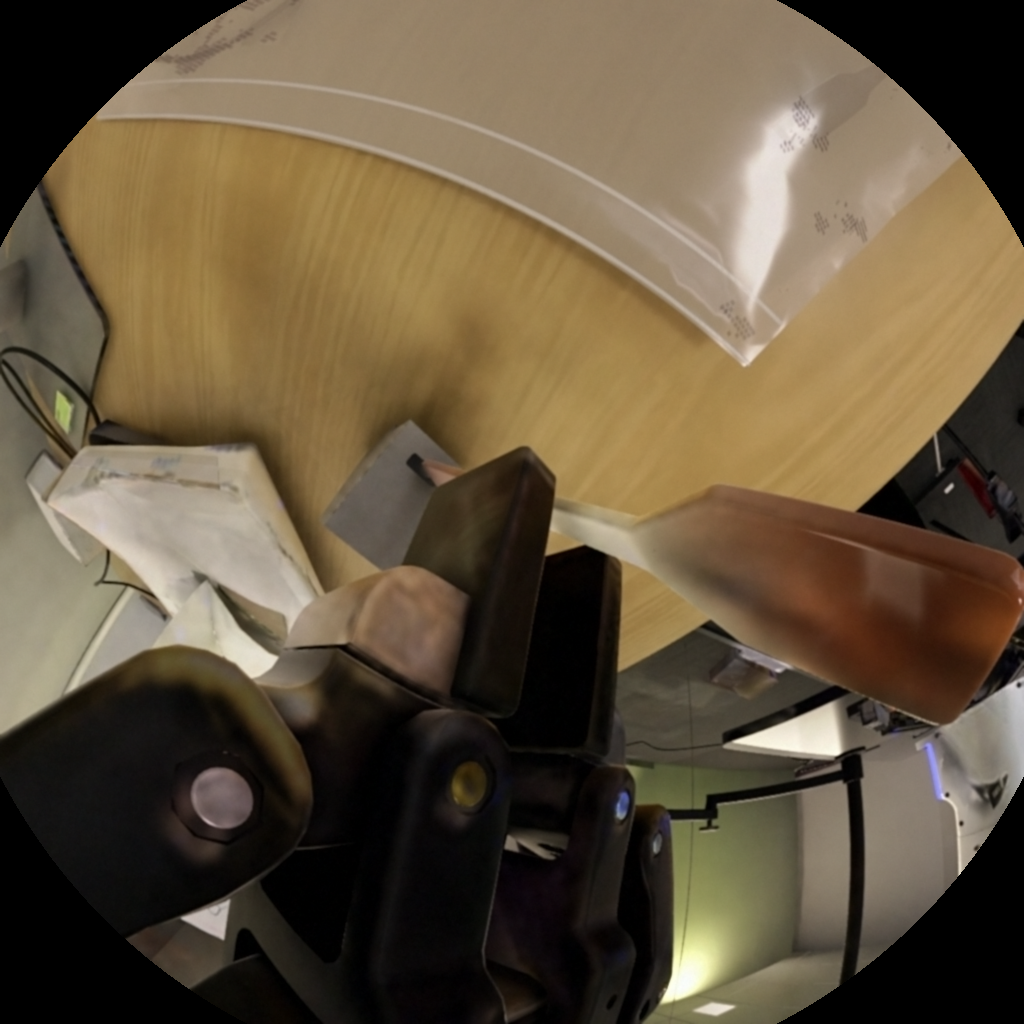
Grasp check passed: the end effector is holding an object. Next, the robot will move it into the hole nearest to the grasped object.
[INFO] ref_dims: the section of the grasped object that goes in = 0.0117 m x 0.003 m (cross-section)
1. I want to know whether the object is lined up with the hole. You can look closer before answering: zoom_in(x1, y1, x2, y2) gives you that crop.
zoom_in(380, 420, 480, 520)
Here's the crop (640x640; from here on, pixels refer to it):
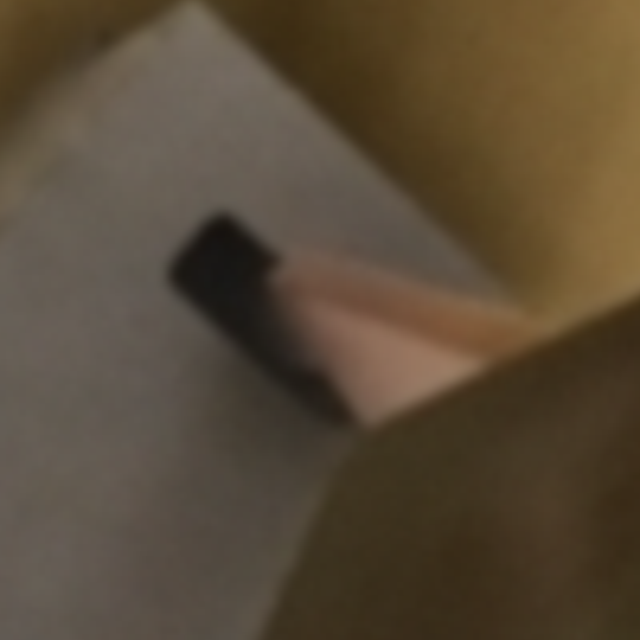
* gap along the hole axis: 3.5 mm
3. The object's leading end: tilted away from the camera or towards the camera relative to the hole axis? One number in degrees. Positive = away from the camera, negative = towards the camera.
5
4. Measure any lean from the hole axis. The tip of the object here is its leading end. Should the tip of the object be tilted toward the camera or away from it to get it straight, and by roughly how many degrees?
Toward the camera, 5°
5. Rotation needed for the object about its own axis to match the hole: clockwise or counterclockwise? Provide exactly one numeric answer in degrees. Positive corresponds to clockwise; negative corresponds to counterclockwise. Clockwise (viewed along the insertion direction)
-11
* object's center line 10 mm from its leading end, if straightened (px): (396, 331)
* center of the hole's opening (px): (279, 321)
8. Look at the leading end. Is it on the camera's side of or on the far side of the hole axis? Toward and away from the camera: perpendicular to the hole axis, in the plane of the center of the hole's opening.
far side
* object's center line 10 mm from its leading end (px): (383, 357)
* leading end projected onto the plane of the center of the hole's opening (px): (314, 343)
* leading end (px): (334, 341)
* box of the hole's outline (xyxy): [157, 201, 398, 439]
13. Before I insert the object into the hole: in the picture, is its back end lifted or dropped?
Dropped
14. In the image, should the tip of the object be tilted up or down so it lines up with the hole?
down
